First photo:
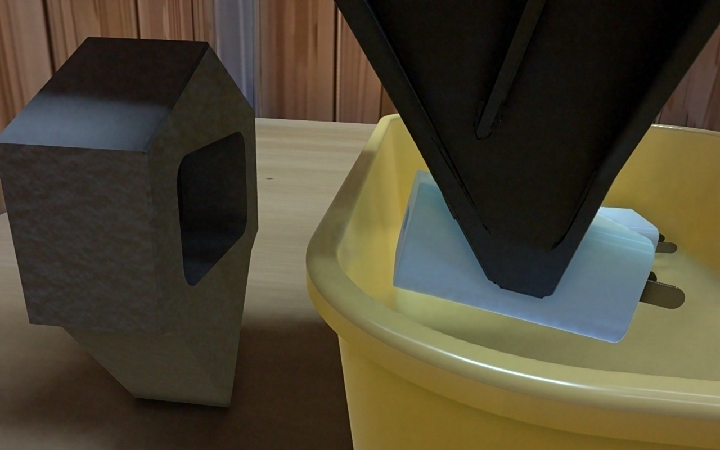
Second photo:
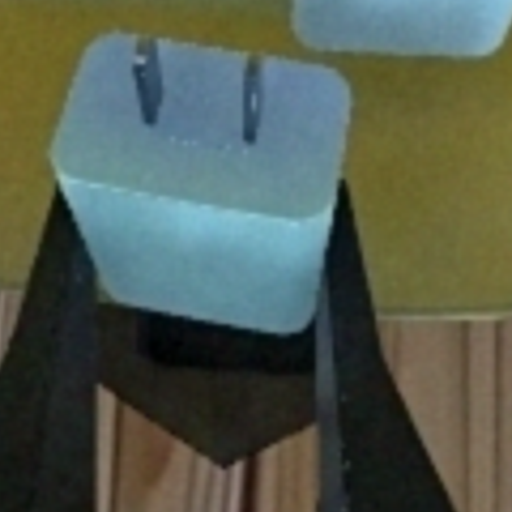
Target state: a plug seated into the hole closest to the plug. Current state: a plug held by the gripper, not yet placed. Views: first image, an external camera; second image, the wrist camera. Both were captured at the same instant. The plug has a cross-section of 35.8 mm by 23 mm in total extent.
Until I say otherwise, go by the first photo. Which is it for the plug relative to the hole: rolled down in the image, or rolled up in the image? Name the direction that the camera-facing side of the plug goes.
up
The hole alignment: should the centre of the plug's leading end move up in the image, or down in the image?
up
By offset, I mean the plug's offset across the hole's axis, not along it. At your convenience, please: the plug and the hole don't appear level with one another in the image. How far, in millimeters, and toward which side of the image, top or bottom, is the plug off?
Toward the bottom, 2 mm
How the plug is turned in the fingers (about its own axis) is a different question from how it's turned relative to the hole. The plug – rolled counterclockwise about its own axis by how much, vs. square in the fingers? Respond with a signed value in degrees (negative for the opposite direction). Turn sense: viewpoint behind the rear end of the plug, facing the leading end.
-10
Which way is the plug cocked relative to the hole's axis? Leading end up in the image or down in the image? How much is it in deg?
up, 10°
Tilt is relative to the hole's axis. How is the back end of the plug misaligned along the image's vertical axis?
Tilted down
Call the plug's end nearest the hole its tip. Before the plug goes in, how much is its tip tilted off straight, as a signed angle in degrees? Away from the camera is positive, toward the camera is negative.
-2°
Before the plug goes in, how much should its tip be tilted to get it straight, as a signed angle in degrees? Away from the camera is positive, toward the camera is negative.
+2°
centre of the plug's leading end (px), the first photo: (405, 222)
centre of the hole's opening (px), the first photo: (218, 201)
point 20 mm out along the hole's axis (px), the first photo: (301, 207)
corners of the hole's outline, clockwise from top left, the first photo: (174, 159), (244, 128), (248, 229), (185, 295)
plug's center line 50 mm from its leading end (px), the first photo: (616, 274)
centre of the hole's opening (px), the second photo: (233, 306)
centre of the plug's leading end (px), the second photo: (215, 258)
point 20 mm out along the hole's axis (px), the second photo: (228, 292)
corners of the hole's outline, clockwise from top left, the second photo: (144, 235), (332, 246), (327, 376), (132, 363)
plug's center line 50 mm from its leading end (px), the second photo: (201, 112)
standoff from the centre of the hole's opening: 45 mm
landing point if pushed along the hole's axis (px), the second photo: (229, 295)
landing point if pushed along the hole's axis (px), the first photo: (221, 209)
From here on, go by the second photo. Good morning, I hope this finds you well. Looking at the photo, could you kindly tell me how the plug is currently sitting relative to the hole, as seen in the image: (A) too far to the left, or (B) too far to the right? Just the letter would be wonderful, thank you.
A
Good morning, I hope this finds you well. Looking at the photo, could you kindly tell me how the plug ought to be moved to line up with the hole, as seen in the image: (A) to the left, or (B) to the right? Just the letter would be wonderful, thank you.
B
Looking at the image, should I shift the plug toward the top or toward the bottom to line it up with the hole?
Shift it toward the bottom of the image.
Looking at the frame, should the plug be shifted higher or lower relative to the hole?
Lower
